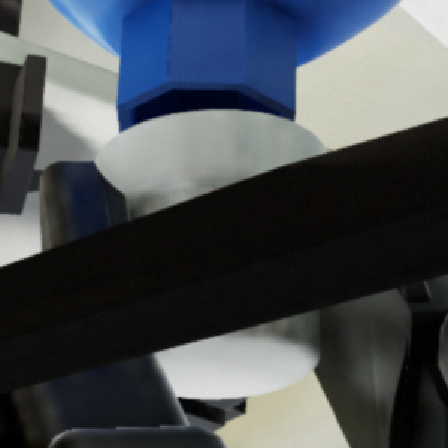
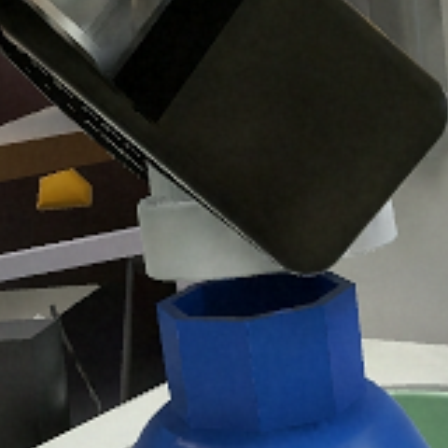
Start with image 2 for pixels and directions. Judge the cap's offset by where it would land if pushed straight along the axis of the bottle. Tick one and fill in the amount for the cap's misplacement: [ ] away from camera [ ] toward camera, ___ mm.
Away from camera, 1.1 mm
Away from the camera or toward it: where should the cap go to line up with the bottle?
Toward it
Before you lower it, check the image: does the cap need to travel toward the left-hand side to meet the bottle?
Yes
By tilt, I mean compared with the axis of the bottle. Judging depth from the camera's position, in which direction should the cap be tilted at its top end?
Toward the camera's position
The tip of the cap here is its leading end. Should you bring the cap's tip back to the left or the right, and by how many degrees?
The left, 2°
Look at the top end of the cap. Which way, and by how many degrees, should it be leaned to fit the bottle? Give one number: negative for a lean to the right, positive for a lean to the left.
-2°
